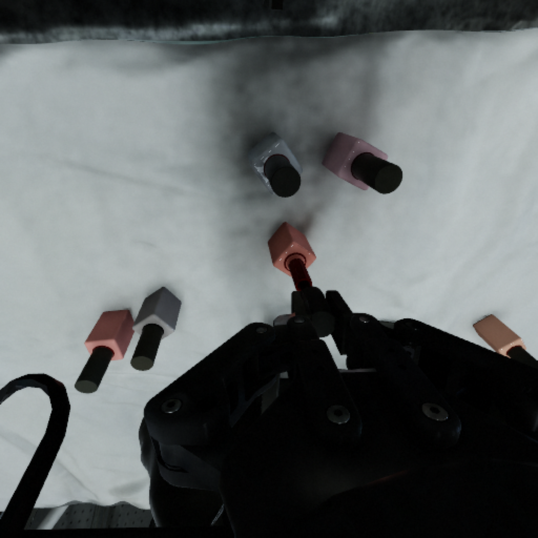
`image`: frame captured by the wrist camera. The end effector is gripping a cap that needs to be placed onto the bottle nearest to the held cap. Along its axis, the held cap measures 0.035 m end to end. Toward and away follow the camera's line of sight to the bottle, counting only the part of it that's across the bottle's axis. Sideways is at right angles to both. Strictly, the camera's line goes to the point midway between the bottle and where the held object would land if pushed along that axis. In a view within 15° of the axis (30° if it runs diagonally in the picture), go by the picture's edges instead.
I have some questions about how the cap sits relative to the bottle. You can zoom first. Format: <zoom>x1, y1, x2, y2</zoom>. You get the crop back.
<zoom>240, 240, 360, 360</zoom>
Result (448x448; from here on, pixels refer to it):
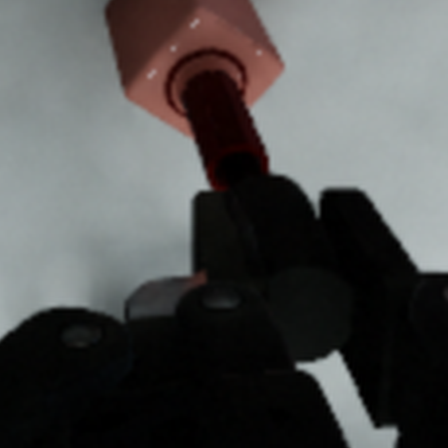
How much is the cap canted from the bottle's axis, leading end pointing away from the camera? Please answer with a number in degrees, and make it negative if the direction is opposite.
+13.9
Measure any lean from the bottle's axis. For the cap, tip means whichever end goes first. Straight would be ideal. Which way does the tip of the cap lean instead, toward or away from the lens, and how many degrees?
Away from the lens, 13.9°
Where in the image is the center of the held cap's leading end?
(264, 215)
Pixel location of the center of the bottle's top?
(238, 171)
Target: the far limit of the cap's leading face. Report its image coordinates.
(279, 255)
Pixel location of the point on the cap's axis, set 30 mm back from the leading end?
(296, 300)
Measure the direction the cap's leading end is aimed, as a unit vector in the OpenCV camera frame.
[-0.02, -0.33, 0.95]
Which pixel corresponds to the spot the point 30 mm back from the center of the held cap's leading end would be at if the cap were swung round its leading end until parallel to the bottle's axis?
(310, 335)
